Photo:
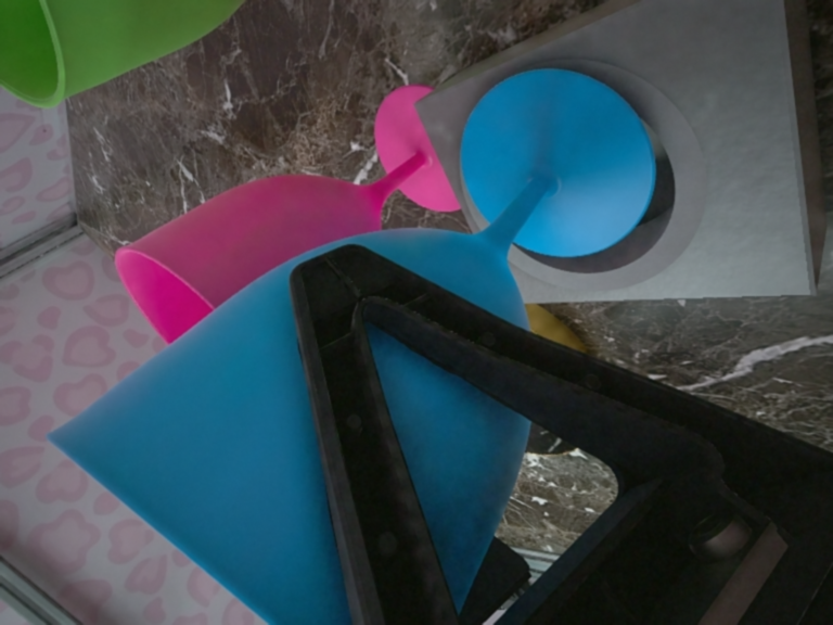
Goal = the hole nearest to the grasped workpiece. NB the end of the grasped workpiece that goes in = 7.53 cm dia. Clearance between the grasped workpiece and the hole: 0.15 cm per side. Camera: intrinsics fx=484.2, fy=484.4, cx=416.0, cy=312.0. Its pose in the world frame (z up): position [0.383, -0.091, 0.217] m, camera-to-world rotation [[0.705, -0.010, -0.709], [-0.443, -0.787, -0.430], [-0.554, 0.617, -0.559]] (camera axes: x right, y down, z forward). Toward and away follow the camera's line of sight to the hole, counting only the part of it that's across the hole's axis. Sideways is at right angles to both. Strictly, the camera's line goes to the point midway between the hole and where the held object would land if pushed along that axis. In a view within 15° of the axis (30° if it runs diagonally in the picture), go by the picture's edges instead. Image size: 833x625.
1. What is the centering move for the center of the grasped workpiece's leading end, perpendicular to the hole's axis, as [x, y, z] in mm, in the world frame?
[1.2, -11.2, 0.0]

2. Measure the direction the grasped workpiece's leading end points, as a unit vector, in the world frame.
[-0.02, 0.01, -1.00]

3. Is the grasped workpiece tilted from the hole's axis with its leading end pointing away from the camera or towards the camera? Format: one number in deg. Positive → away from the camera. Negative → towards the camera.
+1

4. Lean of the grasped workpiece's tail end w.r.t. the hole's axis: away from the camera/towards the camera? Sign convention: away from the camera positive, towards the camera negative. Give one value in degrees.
-1

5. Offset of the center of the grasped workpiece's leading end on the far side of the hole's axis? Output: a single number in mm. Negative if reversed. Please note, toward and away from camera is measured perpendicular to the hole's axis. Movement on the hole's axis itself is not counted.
-5.3

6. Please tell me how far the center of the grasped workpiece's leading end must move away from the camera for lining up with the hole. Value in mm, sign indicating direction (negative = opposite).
+5.3

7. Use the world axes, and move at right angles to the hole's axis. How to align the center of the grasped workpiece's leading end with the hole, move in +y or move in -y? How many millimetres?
11.2 mm -y

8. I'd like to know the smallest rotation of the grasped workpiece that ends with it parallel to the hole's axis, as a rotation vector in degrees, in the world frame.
[-1, -1, 0]

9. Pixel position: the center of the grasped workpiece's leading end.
(549, 172)

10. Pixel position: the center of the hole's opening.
(566, 192)

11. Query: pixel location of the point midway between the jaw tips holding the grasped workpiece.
(316, 373)

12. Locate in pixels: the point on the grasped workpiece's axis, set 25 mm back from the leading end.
(522, 205)

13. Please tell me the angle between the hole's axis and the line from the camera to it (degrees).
35

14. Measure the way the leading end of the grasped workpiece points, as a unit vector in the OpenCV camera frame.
[0.53, -0.63, 0.57]

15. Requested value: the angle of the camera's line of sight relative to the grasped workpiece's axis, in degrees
34

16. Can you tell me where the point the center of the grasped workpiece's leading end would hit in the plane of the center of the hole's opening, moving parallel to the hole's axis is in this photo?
(554, 167)

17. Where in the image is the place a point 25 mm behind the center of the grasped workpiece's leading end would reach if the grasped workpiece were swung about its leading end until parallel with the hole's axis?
(521, 205)
